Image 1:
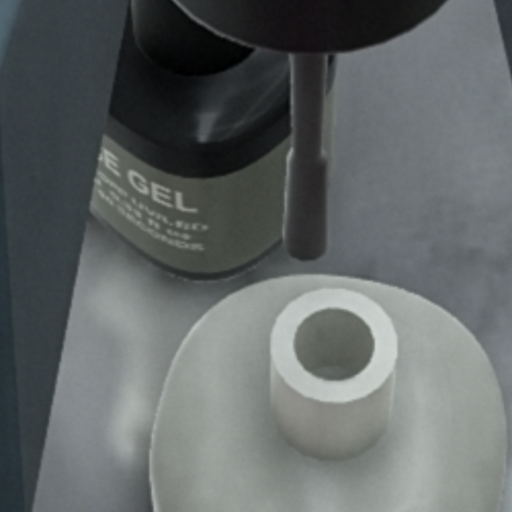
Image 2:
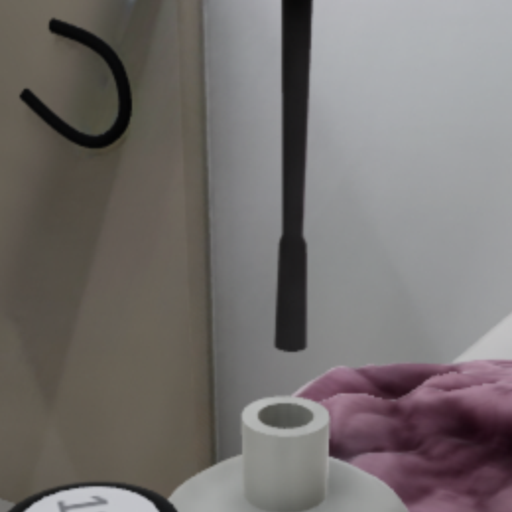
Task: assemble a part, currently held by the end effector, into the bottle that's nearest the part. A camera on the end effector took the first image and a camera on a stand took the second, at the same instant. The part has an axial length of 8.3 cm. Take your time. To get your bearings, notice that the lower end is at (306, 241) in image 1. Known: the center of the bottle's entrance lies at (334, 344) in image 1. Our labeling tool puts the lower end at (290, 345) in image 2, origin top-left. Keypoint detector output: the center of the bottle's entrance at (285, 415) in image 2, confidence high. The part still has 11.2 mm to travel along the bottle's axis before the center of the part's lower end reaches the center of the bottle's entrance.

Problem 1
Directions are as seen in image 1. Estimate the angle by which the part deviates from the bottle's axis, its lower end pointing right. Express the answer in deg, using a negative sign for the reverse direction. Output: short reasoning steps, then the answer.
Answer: Lower end at (306, 241)
30 mm back along its center line: (309, 10)
If it were straight, that would be at (311, 10)
The difference has a component of 2.3 px left
At about 13.91 px/mm, that's 2.3 / 13.91 = 0.2 mm
Its rear end leans asin(0.2 / 30) = 0° that way
=> 0
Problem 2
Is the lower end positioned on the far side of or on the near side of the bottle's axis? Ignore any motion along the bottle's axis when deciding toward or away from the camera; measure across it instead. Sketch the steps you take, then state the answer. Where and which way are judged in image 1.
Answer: Image 1: lower end at (306, 241), bottle at (334, 344)
Image 2: lower end at (290, 345), bottle at (285, 415)
Let g be the gap along the axis, d the offset away from image 1's camera, and s the offset to the right in image 1
s ≈ -2.7 mm
In image 1 it looks 8.3 mm out along the axis: 0.49 g + 0.87 d + 0.02 s = 8.3
In image 2 it looks 8.2 mm out along the axis: 0.89 g - 0.37 d + 0.24 s = 8.2
Solving: g = 11.3 mm, d = 3.2 mm
=> far side
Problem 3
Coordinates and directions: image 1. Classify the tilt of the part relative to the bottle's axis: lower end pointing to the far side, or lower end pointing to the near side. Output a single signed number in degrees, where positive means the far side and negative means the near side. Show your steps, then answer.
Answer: Lower end at (306, 241)
30 mm back along its center line: (309, 10)
If it were straight, that would be at (311, 10)
The difference has a component of 0.4 px to the near side
At about 10.62 px/mm, that's 0.4 / 10.62 = 0.0 mm
Its rear end leans asin(0.0 / 30) = 0° that way
=> 0
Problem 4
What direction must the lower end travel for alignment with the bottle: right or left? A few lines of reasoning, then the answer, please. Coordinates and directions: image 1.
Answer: Lower end at (306, 241), bottle at (334, 344)
Gap along the axis ≈ 11.2 mm
Pushed straight in, it lands at (304, 310)
Its miss has a component of 30.6 px left
Scale that way ≈ 11.31 px/mm
Offset = 30.6 / 11.31 = 2.7 mm
=> right
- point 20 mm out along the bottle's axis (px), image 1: (340, 215)
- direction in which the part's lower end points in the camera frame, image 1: [0.00, 0.70, 0.71]
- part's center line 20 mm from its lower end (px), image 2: (294, 168)
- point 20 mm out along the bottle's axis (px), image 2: (287, 259)
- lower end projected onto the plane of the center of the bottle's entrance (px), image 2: (289, 430)
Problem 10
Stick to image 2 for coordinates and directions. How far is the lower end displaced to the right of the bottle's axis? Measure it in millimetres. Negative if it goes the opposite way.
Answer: +0.6
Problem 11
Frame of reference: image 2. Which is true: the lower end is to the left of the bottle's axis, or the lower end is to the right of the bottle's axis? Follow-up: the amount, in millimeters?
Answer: 0.6 mm right
